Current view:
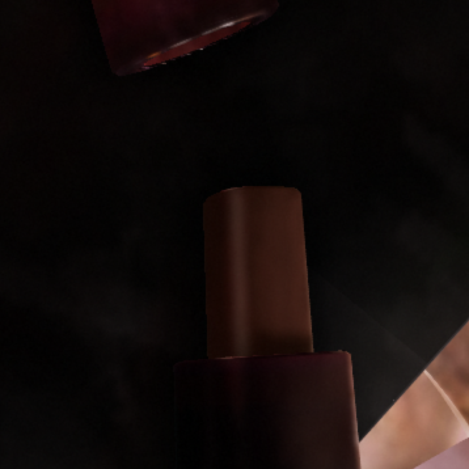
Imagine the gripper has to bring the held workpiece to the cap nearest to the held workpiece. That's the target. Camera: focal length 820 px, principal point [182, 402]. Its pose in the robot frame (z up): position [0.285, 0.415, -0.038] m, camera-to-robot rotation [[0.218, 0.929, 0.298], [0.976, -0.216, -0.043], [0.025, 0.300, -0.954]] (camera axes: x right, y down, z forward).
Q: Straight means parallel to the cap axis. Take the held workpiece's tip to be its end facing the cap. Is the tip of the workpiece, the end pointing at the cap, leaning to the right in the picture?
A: Yes
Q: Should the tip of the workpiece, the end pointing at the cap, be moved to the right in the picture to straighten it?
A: No
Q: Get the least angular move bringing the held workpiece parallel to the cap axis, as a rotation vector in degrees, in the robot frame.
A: [-2, 15, 17]
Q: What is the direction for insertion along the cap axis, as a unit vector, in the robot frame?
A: [-0.99, -0.13, 0.00]
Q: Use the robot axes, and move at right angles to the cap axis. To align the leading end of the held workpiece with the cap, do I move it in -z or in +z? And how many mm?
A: +z, 3 mm
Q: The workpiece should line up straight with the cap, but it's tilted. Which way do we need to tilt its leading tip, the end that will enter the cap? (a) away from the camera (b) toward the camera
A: b
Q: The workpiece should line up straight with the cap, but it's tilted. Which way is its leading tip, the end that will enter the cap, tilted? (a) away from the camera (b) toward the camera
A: a
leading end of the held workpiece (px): [251, 195]
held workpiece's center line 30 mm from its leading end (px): [266, 445]
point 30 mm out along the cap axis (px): [282, 299]
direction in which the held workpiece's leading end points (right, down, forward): [-0.06, -1.00, -0.04]
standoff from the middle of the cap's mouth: 18 mm
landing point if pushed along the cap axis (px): [201, 45]
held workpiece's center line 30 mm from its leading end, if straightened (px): [326, 418]
